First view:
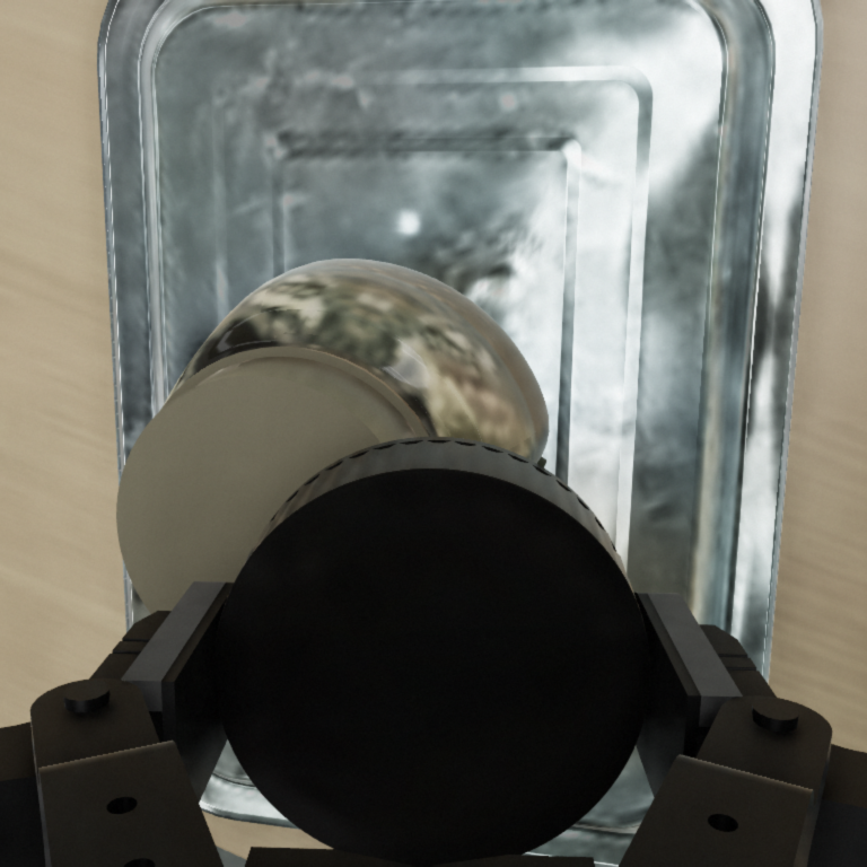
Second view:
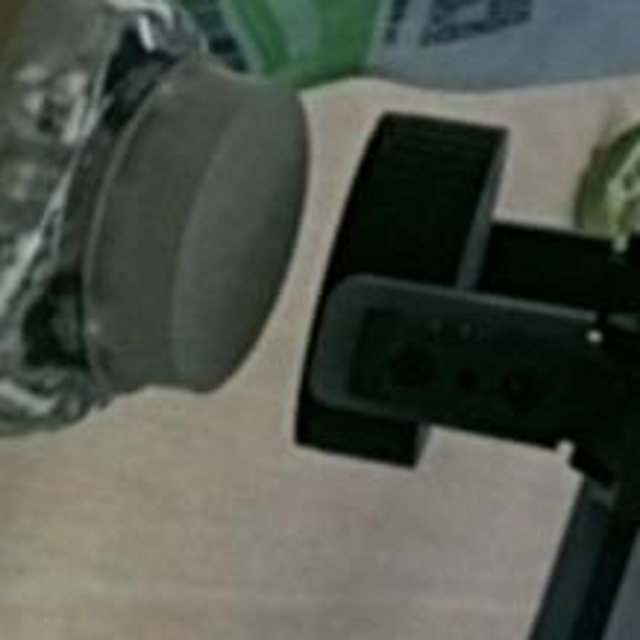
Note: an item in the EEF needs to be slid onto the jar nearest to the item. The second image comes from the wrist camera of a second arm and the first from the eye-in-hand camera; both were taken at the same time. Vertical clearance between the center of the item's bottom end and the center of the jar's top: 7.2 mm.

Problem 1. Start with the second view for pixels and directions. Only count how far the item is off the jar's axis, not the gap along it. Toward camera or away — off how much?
34.2 mm away from the camera.
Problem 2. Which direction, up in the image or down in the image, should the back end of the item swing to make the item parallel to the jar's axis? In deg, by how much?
1 degree down
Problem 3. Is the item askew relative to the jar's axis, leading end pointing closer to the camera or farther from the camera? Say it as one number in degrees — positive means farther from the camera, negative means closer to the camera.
-10
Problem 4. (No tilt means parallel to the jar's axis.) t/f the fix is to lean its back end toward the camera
true
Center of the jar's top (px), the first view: (261,532)
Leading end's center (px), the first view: (435,625)
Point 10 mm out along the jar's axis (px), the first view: (238,550)
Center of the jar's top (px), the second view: (243,241)
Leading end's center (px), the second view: (341,281)
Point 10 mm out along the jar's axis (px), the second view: (303,253)
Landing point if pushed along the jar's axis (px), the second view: (301,273)
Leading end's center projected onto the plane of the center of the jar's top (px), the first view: (443,609)
